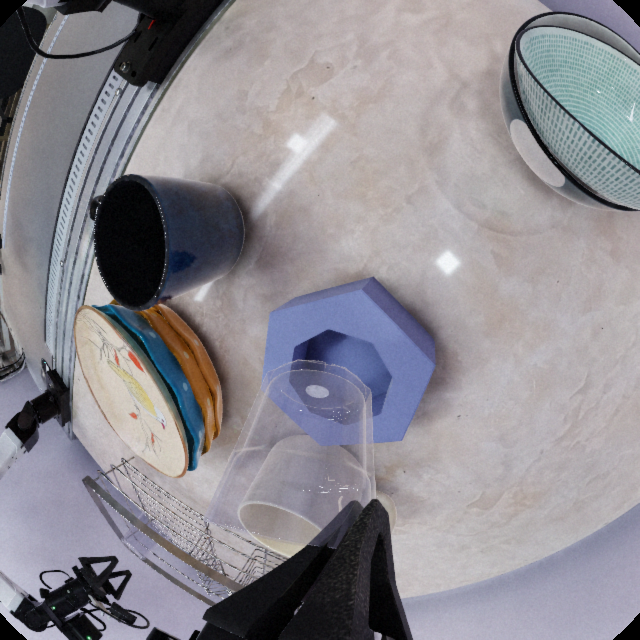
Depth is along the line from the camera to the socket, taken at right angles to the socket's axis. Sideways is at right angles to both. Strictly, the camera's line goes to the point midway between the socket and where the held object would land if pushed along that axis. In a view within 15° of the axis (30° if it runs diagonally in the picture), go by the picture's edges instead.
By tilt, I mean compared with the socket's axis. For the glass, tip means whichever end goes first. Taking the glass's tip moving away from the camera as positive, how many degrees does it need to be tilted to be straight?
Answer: 20°

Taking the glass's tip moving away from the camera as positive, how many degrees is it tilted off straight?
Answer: -20°

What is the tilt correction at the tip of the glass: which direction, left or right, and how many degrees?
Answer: Right, 19°

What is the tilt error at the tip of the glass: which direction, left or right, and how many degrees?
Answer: Left, 19°

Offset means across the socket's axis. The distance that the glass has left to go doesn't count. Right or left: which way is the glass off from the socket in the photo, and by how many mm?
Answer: Left, 8.6 mm

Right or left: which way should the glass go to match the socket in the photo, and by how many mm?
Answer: Right, 8.6 mm
